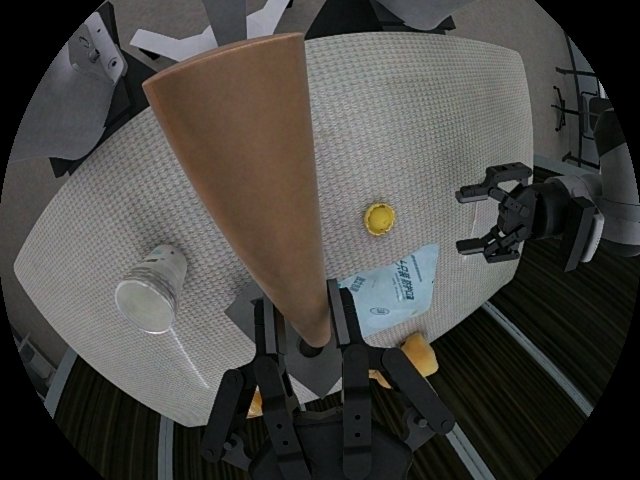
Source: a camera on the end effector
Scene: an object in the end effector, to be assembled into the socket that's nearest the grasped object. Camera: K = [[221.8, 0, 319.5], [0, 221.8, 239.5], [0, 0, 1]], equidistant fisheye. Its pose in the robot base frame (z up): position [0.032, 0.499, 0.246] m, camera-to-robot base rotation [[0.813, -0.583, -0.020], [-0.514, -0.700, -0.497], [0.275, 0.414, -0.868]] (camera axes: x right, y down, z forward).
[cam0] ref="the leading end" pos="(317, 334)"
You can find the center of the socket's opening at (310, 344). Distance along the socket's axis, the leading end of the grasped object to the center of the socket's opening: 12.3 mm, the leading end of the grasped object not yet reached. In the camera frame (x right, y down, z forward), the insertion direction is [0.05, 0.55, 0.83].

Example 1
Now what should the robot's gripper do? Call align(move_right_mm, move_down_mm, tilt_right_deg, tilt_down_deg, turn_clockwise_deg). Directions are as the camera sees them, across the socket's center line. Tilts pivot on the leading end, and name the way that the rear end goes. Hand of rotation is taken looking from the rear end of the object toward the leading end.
align(-9.0, 9.4, 0, 0, 0)
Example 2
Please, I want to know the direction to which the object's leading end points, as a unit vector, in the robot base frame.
[-0.29, -0.83, -0.48]
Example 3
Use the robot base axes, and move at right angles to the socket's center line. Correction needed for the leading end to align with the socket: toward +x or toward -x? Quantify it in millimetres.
11.9 mm -x
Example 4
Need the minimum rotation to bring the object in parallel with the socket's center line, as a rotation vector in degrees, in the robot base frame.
[0, 0, 0]
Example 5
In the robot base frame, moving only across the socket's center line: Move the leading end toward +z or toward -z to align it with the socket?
+z
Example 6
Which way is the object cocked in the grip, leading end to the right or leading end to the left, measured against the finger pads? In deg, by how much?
0.2° left
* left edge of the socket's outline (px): (296, 344)
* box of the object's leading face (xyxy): [304, 322, 330, 347]
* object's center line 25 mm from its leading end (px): (315, 330)
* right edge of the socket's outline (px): (323, 344)
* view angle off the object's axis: 10.0°
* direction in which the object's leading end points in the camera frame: [0.06, 0.55, 0.83]
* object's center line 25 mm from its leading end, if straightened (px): (315, 330)
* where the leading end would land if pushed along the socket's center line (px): (318, 336)
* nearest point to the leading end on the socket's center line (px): (308, 343)
